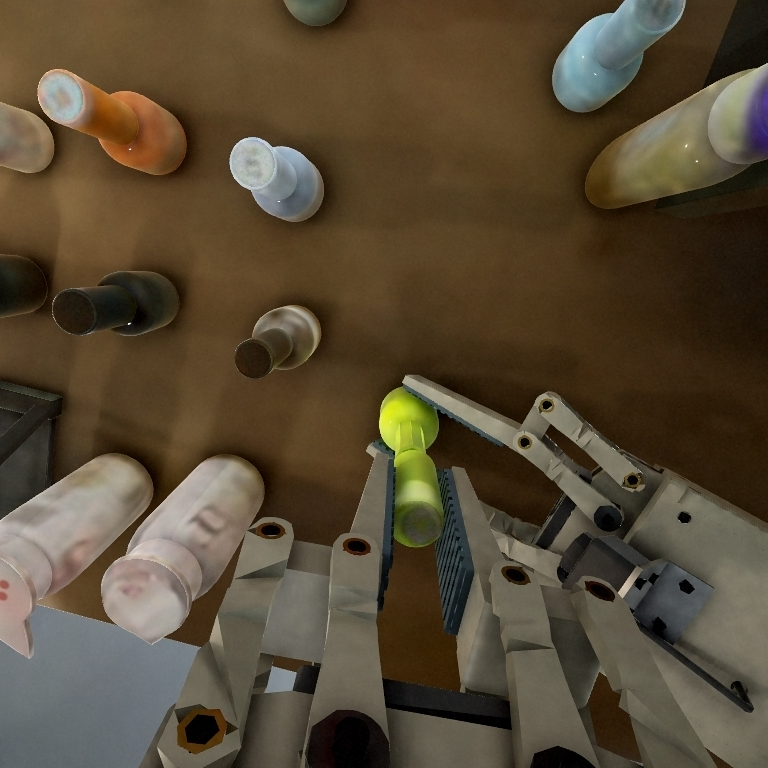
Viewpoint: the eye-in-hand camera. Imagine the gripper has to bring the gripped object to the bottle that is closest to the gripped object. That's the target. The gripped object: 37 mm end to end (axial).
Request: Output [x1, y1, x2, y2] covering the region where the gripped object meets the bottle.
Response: [340, 400, 480, 540]
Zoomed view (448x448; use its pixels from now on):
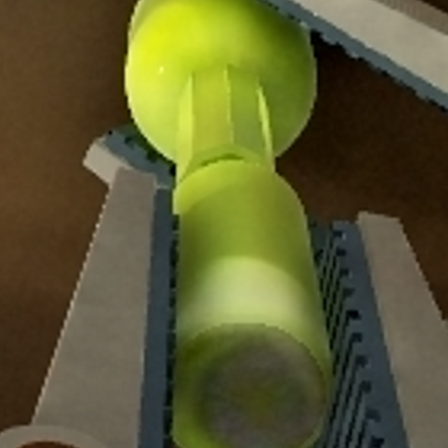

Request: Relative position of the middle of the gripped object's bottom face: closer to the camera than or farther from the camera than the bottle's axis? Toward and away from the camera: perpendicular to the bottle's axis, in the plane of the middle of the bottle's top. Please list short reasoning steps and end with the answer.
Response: Leading end at [233, 224], bottle at [227, 190]
Gap along the axis ≈ 17.2 mm
Pushed straight on, it lands at [230, 167]
Its miss has a component of 22.5 px closer to the camera
Scale that way ≈ 7.31 px/mm
Offset = 22.5 / 7.31 = 3.1 mm
Final answer: closer

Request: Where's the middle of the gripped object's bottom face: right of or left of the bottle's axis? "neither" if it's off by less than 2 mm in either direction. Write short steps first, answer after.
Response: Leading end at [233, 224], bottle at [227, 190]
Gap along the axis ≈ 17.2 mm
Pushed straight on, it lands at [230, 167]
Its miss has a component of 4.4 px right
Scale that way ≈ 7.86 px/mm
Offset = 4.4 / 7.86 = 0.6 mm
Final answer: neither

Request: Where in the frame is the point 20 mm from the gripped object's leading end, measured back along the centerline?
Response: [239, 308]
